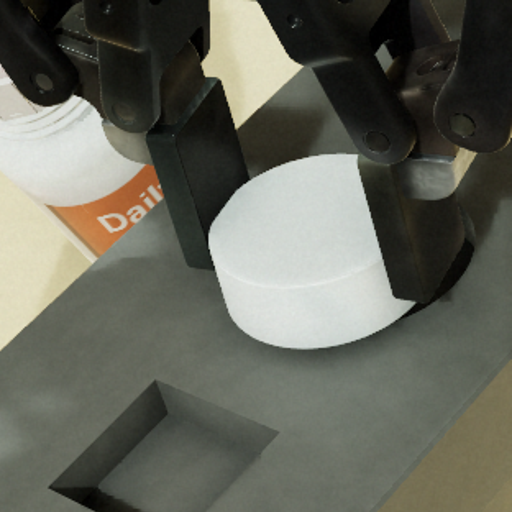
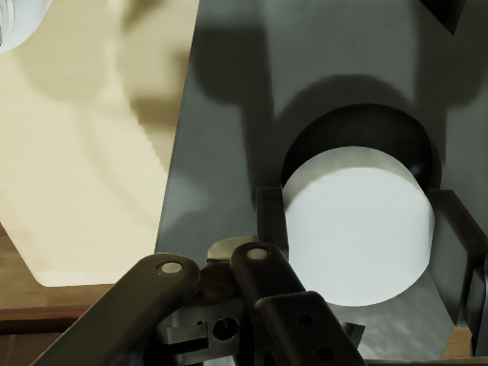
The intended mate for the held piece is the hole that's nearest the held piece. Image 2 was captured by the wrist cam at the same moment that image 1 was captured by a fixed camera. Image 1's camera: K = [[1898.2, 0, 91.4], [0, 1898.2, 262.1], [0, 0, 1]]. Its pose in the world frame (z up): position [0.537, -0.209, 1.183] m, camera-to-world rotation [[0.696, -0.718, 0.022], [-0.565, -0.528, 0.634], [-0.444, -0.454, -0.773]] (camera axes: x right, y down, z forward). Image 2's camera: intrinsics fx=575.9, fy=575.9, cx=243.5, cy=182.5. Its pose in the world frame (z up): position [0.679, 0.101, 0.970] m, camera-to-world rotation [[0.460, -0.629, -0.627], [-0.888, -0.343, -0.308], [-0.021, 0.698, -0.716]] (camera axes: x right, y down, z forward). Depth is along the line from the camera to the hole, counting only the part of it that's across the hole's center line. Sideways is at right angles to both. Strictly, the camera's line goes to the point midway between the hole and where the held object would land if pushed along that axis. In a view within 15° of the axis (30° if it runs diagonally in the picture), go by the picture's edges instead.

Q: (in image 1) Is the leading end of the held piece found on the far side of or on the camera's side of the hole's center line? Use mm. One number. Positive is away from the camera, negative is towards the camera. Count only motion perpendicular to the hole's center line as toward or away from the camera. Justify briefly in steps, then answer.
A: Image 1: leading end at [328, 278], hole at [362, 253]
Image 2: leading end at [349, 215], hole at [360, 181]
Let g be the gap along the axis, d the offset away from image 1's camera, and s the offset to the right in image 1
s ≈ -8.4 mm
In image 1 it looks -3.3 mm out along the axis: 0.77 g + 0.63 d + 0.01 s = -3.3
In image 2 it looks 8.3 mm out along the axis: 0.41 g - 0.9 d - 0.16 s = 8.3
Solving: g = 1.6 mm, d = -7.0 mm
=> -7.0
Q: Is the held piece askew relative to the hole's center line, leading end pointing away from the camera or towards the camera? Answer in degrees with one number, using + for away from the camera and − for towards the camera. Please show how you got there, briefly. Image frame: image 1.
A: If it were straight, the held piece would be seen about 50° from end-on
It's seen about 52° from end-on
Its back end leans 52 - 50 = 2° away from the camera, so its leading end points towards the camera
=> -2
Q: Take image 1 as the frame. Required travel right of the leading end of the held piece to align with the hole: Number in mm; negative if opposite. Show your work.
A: Leading end at [328, 278], hole at [362, 253]
Gap along the axis ≈ 1.6 mm
Pushed straight in, it lands at [330, 284]
Its miss has a component of 39.8 px left
Scale that way ≈ 4.74 px/mm
Offset = 39.8 / 4.74 = 8.4 mm
=> 8.4
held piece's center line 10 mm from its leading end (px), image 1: [318, 242]
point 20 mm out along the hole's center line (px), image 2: [372, 209]
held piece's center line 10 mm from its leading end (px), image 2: [353, 229]
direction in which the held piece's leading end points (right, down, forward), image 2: [0.04, -0.36, 0.93]
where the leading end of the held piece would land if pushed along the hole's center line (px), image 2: [348, 212]
